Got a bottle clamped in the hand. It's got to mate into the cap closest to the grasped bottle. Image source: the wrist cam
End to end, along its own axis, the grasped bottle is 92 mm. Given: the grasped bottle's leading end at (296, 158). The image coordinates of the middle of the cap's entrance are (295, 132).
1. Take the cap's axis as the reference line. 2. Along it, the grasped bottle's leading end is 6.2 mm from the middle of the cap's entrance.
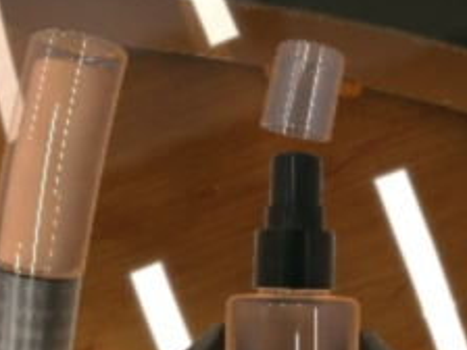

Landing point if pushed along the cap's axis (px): (300, 137)
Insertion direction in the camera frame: [0.21, -0.98, -0.07]
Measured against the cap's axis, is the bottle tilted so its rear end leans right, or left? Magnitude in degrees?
Right, 10.4°
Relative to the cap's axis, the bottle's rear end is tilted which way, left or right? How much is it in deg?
Right, 10.4°
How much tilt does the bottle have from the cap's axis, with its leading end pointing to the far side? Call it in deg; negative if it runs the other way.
10.2
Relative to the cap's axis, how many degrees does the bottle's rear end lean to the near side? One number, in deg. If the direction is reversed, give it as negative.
10.2
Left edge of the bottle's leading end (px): (270, 157)
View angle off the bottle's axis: 74.7°
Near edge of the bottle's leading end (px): (297, 151)
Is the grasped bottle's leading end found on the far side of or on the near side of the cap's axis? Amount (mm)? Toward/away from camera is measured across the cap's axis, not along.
Hard to tell from this view: somewhere between 3 mm to the far side and 20 mm to the far side. I'd look again from closer, or from another side.
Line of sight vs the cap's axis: 81.8°
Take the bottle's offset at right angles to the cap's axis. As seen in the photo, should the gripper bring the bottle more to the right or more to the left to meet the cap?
It should bring it more to the left.
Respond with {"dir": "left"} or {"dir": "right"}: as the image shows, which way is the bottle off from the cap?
{"dir": "right"}
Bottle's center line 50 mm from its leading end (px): (292, 334)
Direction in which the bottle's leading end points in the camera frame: [0.03, -0.99, 0.11]
